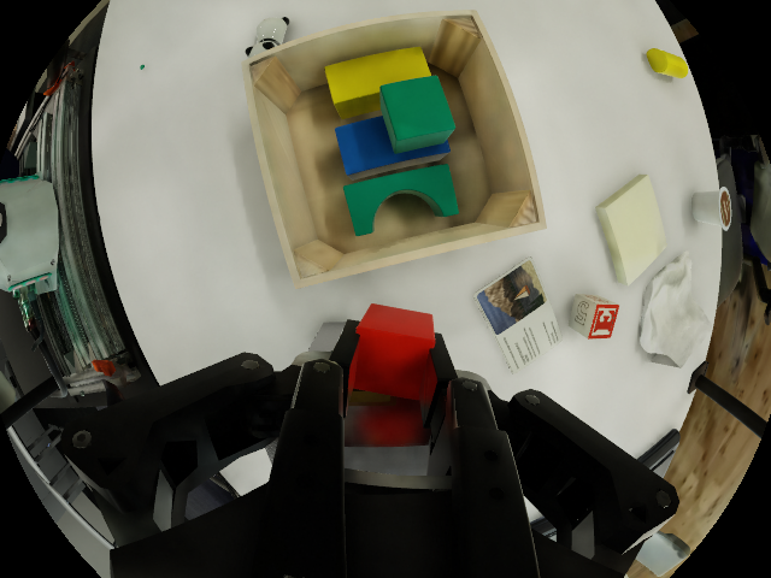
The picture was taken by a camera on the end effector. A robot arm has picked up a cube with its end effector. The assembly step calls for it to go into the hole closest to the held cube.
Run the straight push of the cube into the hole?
No. Tilt the cube's back end 10.0° to the left, pivoting on its leading end. Roll it 7.4° anticlockwise, as seen from its back end. Shift the cube 14.6 mm to the left and 4.7 mm away from the viewer. Then push it straight in.
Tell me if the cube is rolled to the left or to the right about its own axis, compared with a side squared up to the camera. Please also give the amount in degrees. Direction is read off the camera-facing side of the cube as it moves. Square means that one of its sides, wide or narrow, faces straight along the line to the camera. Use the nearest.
1.0° left
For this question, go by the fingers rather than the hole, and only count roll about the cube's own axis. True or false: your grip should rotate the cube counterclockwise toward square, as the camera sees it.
True
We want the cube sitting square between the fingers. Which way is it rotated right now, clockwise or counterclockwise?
Right now it's rotated clockwise, by 5.9°.
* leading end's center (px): (389, 376)
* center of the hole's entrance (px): (357, 382)
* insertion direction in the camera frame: [0.03, 0.97, 0.26]
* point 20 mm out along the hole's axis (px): (354, 344)
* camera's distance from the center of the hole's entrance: 13.5 cm
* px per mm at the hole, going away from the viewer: 1.2
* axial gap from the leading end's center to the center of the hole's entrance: 5.4 mm
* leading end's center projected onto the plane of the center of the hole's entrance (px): (389, 386)
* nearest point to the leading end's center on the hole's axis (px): (356, 372)
